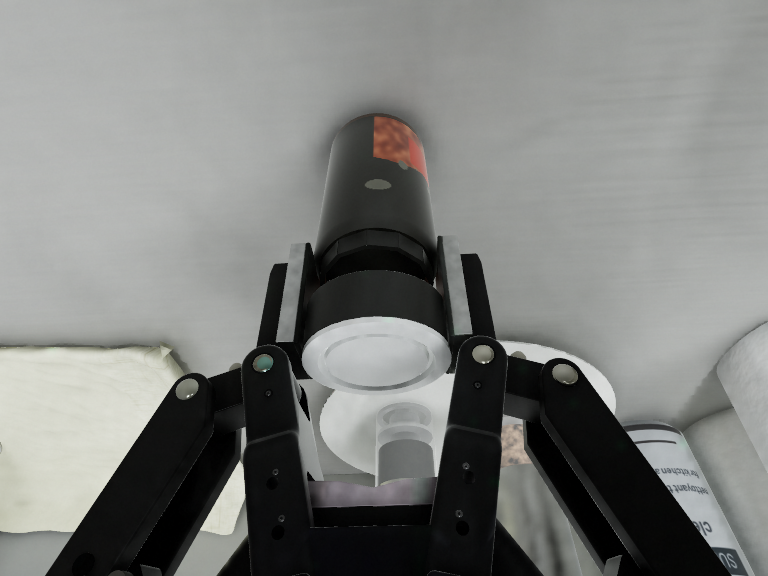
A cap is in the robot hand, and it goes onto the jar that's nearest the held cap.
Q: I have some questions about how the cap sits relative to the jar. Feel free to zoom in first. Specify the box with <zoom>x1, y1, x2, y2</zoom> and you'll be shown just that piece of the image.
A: <zoom>250, 190, 450, 390</zoom>
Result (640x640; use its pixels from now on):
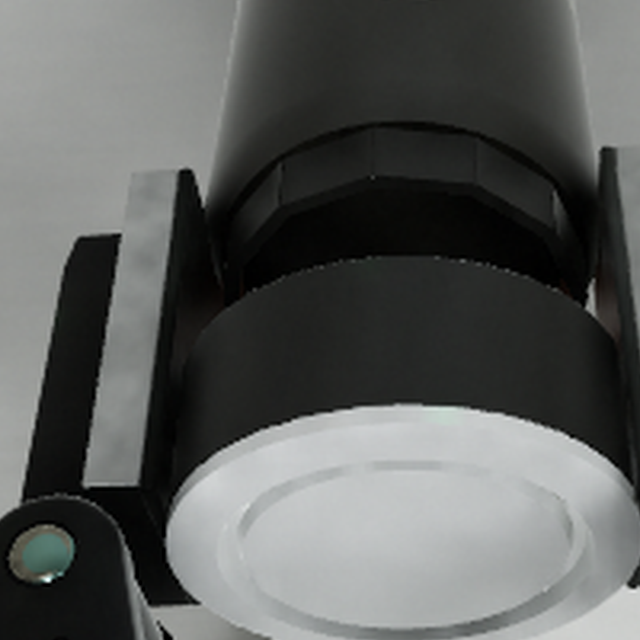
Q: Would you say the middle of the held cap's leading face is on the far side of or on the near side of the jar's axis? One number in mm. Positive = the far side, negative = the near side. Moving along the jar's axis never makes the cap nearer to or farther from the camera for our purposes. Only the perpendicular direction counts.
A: 2
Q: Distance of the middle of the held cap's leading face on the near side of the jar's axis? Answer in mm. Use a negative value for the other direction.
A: -2
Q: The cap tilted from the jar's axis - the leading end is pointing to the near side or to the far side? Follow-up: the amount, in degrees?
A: Near side, 6.5°
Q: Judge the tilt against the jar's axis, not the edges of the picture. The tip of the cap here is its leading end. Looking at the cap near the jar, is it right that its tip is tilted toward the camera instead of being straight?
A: Yes
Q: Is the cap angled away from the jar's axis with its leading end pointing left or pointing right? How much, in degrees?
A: Left, 0.9°
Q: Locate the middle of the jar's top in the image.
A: (403, 316)
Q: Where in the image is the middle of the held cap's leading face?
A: (404, 398)
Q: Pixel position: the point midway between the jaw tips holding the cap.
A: (404, 208)
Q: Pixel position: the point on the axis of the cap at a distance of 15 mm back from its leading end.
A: (405, 540)
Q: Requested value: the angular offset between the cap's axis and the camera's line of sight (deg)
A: 55.2°
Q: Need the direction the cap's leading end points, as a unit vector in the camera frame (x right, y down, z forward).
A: [-0.02, -0.79, 0.62]
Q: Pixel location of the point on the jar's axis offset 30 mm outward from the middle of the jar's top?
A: (401, 576)
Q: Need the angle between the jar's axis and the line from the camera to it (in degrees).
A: 45.4°
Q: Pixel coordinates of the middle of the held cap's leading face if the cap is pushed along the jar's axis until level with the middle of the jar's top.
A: (405, 329)
